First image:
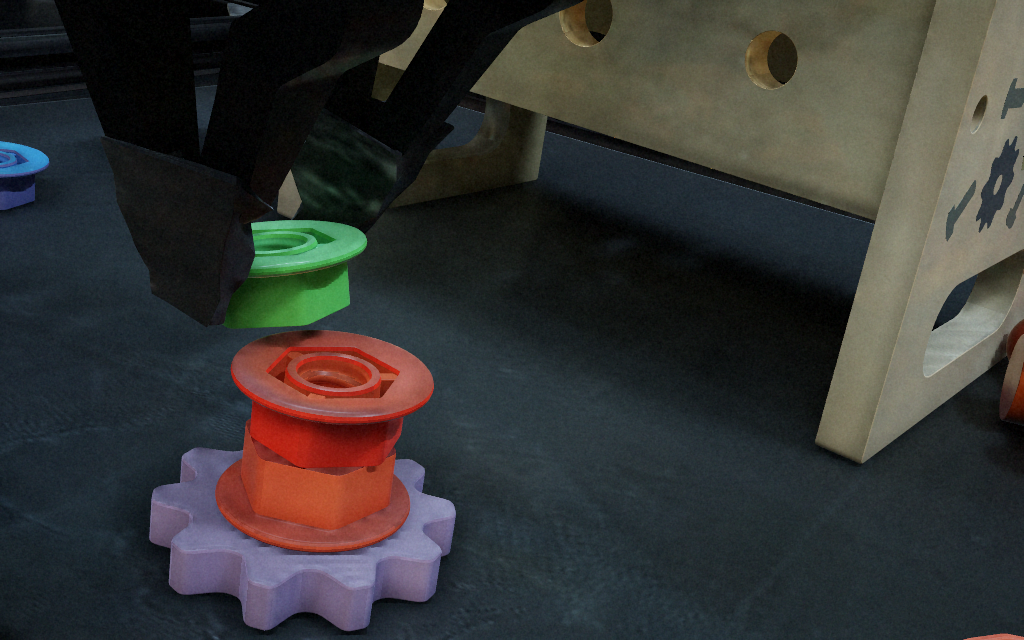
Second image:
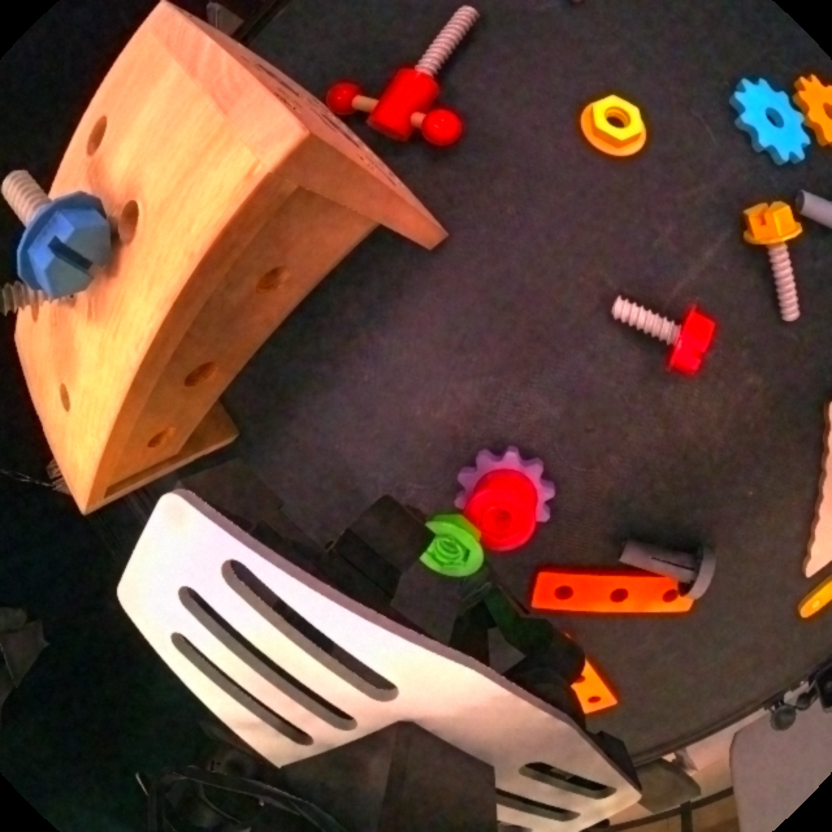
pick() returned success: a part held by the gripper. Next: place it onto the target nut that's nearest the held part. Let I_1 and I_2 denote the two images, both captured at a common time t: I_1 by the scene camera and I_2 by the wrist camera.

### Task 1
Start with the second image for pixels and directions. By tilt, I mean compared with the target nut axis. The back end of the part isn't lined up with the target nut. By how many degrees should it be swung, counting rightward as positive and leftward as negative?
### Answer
+4°
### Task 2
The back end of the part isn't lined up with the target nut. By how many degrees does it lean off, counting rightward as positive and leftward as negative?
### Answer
-4°
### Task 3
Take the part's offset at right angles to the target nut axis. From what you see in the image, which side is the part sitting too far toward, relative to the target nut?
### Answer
The left
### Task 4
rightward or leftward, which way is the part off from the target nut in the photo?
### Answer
leftward
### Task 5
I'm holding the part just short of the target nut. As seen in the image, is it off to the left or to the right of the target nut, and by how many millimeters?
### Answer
To the left, 18.1 mm
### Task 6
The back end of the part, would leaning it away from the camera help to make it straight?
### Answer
No
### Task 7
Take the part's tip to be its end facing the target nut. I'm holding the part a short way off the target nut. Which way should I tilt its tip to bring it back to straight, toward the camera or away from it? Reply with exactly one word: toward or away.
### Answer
away
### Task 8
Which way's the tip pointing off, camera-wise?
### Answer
Toward the camera.
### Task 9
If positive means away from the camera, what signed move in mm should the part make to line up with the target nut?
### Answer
-12.1 mm
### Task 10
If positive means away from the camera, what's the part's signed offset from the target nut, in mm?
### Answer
+12.1 mm
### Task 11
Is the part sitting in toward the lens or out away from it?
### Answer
out
